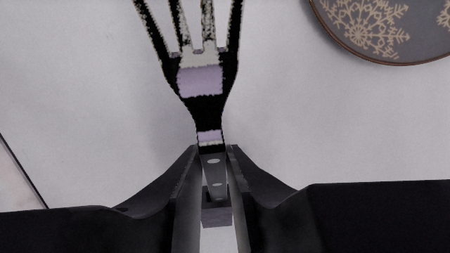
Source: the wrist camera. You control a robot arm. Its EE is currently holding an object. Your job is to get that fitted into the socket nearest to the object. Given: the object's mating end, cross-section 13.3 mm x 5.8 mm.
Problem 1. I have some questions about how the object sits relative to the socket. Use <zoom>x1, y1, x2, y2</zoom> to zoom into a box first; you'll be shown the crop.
<zoom>170, 150, 270, 250</zoom>
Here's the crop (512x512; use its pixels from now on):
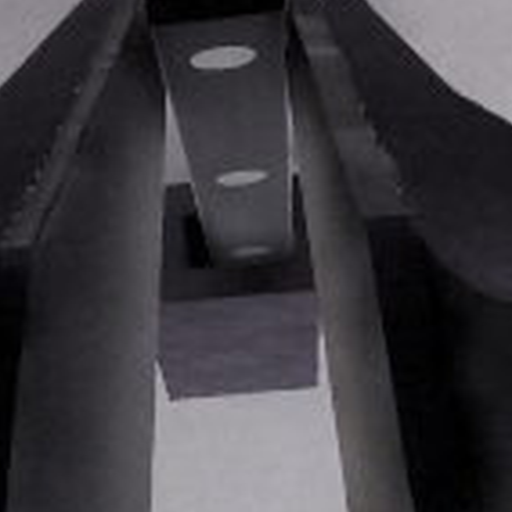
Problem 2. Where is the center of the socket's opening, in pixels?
(232, 237)
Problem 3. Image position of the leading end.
(251, 249)
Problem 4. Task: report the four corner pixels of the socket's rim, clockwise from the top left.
(180, 214), (281, 206), (285, 260), (182, 269)
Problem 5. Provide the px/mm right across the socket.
6.1
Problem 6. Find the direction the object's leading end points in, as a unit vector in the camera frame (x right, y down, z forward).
[0.01, 0.43, 0.90]
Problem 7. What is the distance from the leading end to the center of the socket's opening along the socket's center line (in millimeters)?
0.5 mm
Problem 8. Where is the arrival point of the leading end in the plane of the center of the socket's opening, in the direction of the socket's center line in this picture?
(251, 250)
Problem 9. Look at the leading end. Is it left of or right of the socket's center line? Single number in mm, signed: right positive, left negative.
2.9
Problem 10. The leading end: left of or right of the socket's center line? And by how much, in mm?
right, 2.9 mm
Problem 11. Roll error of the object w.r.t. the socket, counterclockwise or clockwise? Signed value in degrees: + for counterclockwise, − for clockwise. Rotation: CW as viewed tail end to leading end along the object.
2
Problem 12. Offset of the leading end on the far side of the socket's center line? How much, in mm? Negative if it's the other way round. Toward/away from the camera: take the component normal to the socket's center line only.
-2.6
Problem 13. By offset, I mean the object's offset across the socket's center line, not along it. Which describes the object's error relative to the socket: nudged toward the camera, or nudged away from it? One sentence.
It's nudged toward the camera.
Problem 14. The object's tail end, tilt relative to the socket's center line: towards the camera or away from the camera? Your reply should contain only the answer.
towards
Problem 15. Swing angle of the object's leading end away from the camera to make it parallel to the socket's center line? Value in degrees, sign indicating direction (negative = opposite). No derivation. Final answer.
-9
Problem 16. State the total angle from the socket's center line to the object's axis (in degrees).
9°
